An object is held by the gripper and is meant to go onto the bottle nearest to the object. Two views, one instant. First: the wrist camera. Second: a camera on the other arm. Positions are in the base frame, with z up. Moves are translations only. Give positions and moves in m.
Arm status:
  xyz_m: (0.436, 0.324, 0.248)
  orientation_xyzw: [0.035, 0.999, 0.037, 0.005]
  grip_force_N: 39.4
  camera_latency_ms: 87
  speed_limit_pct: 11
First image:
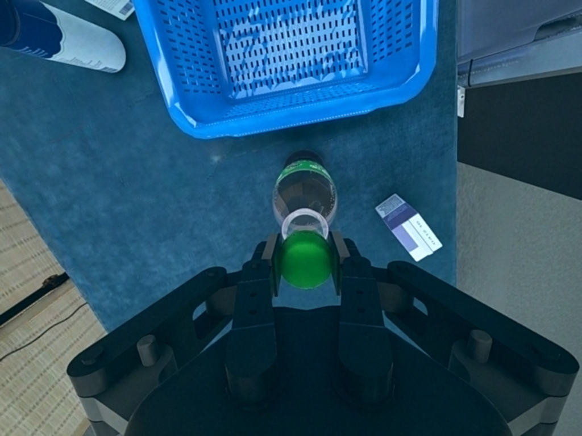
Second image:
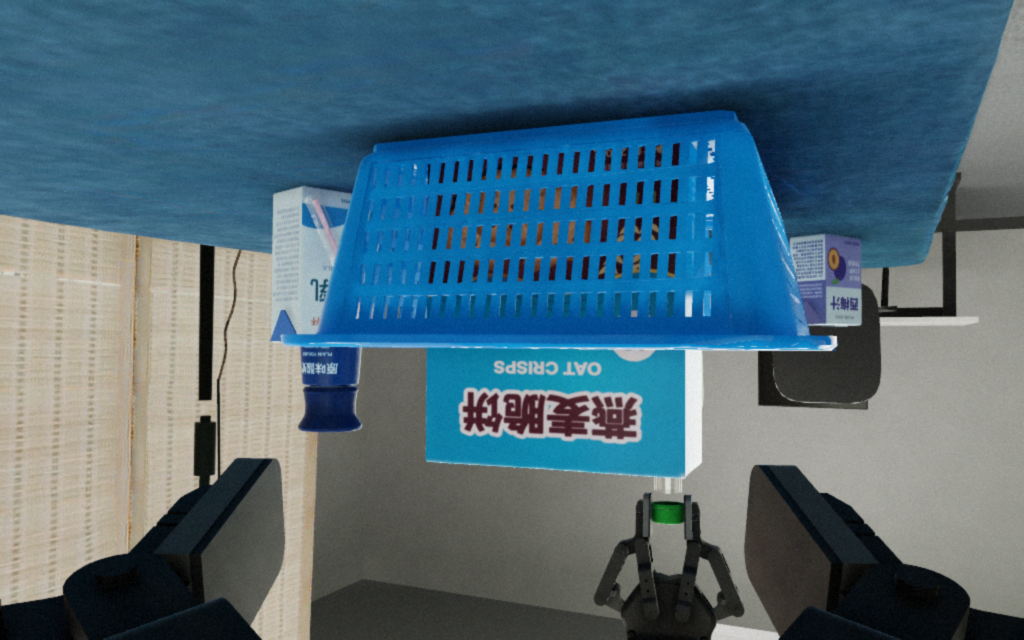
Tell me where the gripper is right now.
(0.436, 0.324, 0.248)

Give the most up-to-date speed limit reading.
11%

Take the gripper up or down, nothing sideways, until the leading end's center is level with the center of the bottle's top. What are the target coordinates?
(0.436, 0.324, 0.237)
